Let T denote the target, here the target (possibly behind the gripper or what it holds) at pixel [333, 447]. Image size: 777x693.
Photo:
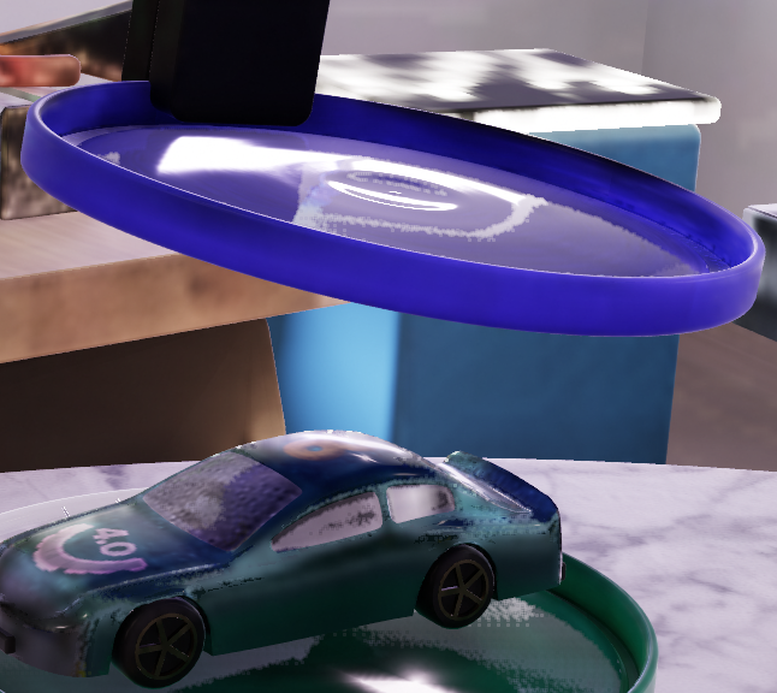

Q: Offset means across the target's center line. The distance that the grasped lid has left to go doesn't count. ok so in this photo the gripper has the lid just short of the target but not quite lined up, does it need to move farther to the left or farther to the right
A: farther to the left
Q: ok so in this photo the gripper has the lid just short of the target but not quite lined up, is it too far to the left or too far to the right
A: too far to the right
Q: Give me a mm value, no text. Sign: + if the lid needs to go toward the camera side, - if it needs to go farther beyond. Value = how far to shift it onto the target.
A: 9.1
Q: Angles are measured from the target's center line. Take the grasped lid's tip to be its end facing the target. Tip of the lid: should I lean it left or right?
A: Right.
